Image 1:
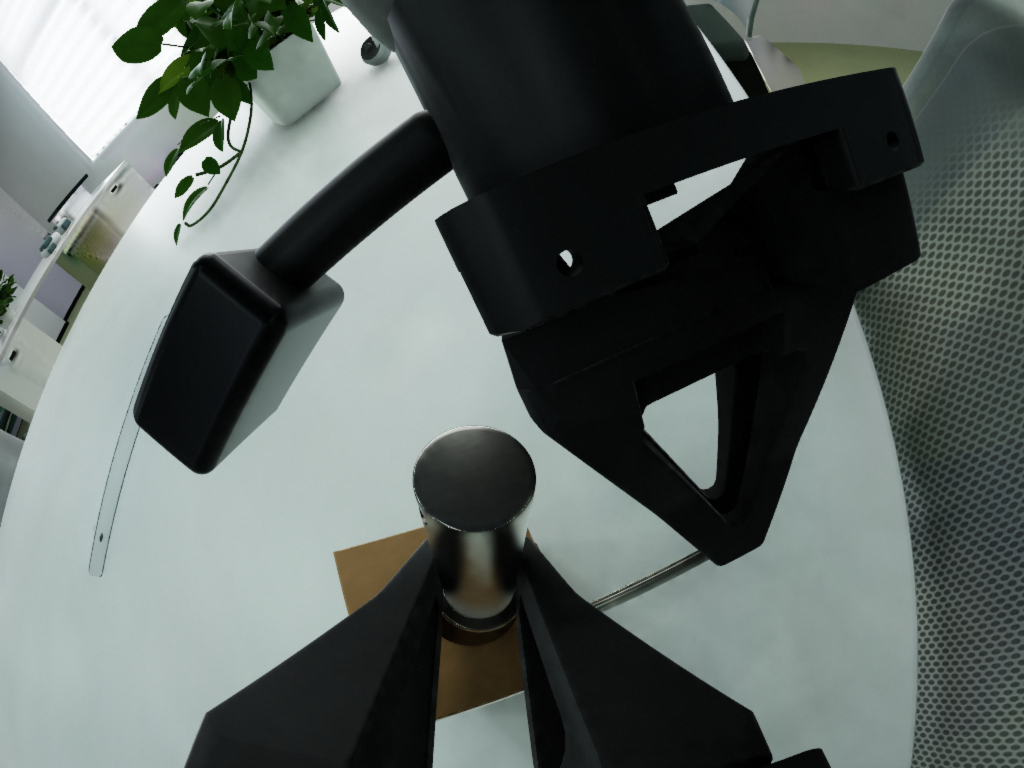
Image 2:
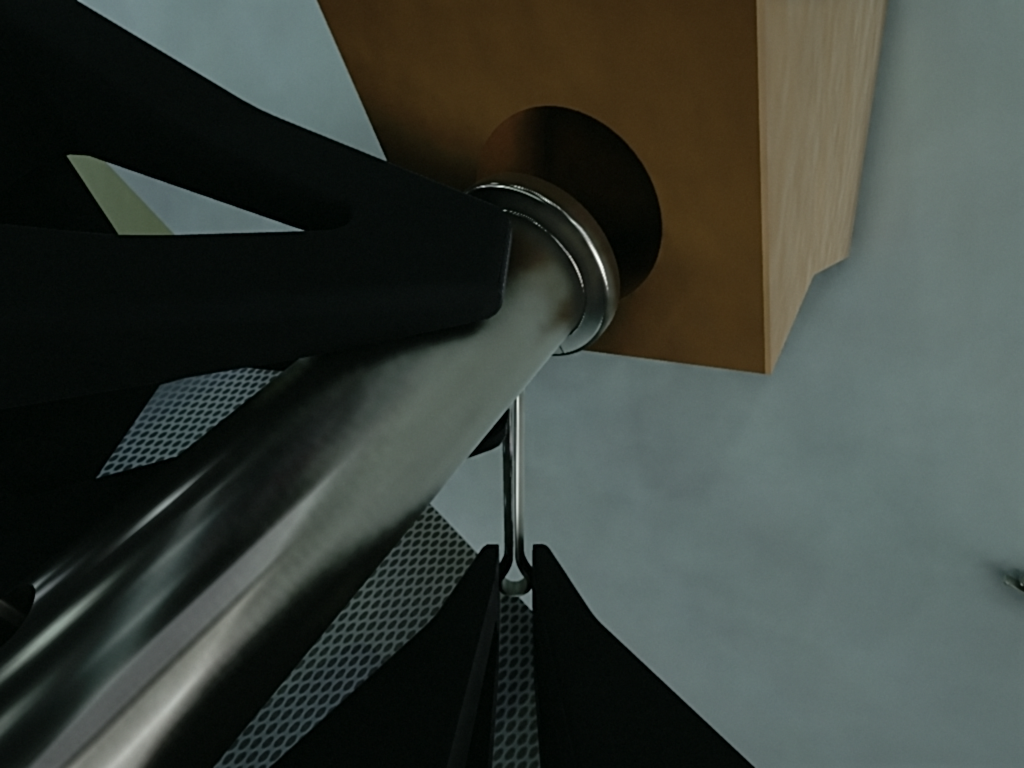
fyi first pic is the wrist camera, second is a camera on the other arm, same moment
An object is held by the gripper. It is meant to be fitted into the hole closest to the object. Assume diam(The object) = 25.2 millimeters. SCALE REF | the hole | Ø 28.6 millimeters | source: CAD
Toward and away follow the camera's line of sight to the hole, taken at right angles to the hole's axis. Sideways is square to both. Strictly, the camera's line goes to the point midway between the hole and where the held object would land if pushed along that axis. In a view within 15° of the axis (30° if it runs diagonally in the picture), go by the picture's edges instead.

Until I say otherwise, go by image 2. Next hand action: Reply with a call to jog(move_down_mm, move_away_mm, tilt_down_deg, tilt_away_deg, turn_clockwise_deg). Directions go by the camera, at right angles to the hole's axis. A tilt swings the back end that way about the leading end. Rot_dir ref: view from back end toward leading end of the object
jog(-2.0, -1.6, 0, 0, 0)
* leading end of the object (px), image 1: (479, 588)
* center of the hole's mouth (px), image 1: (470, 597)
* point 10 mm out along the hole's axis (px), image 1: (469, 588)
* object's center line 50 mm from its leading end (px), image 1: (475, 513)
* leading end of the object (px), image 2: (533, 265)
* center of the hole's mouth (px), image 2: (561, 217)
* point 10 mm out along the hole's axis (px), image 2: (523, 254)
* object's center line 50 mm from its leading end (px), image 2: (209, 587)
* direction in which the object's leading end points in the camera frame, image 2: [0.54, -0.64, 0.55]
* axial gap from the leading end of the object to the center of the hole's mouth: 8.4 mm
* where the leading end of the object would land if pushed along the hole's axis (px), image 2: (564, 234)
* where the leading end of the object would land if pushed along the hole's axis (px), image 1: (479, 595)
